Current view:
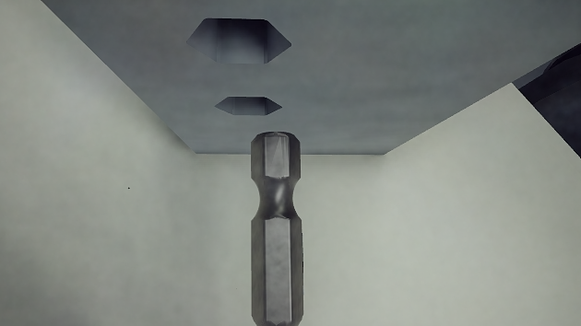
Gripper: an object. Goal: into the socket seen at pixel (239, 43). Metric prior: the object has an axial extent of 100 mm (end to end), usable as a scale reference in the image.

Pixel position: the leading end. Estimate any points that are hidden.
[275, 135]

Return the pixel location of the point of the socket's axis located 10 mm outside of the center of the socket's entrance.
[238, 122]

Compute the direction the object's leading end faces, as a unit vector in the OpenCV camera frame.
[-0.02, -0.99, 0.15]

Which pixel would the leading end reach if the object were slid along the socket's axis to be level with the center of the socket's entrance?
[275, 73]

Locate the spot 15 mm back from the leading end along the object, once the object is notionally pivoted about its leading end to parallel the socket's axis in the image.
[275, 240]

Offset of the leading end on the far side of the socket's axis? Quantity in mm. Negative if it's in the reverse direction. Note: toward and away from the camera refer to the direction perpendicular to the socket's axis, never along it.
9.5

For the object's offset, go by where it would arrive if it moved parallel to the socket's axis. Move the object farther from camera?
No

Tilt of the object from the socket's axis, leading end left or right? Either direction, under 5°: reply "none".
none
